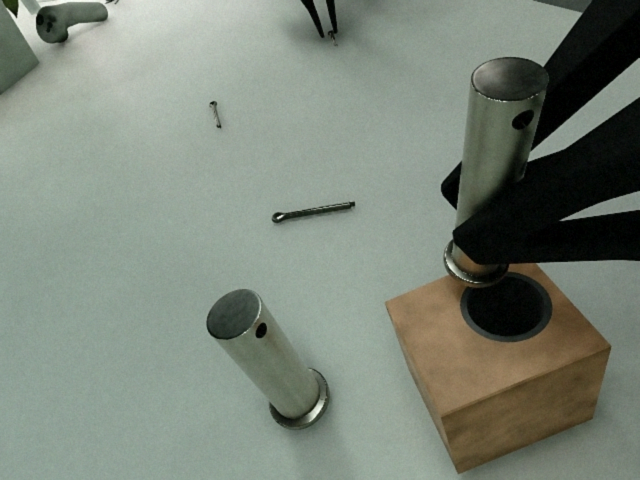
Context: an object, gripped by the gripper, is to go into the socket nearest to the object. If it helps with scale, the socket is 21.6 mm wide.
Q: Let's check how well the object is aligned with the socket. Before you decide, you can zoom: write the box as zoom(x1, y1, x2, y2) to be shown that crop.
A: zoom(300, 40, 640, 380)
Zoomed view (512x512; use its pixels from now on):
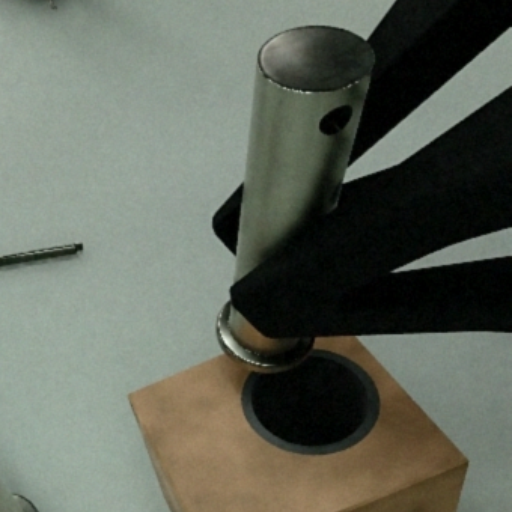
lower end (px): (264, 333)
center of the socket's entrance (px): (308, 398)
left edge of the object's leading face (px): (215, 332)
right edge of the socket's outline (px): (368, 397)
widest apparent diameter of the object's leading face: 99 px
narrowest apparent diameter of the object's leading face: 78 px
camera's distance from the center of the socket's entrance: 14.6 cm
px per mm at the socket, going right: 5.4
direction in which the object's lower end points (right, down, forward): [0.18, 0.58, 0.80]
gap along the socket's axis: 12.6 mm
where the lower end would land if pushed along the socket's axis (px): (268, 372)

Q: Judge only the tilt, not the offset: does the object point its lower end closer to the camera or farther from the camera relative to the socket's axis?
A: farther

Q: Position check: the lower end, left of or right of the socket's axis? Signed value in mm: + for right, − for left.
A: -7.2

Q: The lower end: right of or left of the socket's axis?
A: left

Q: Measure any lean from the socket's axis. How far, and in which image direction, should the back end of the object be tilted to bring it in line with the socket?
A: 9° to the left

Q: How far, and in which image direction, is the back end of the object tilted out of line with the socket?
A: 9° to the right

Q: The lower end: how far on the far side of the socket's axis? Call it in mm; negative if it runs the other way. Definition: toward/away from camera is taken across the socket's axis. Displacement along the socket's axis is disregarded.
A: +6.9

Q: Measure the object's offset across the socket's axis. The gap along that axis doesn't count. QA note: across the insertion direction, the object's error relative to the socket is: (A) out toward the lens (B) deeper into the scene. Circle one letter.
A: B
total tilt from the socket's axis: 12 deg
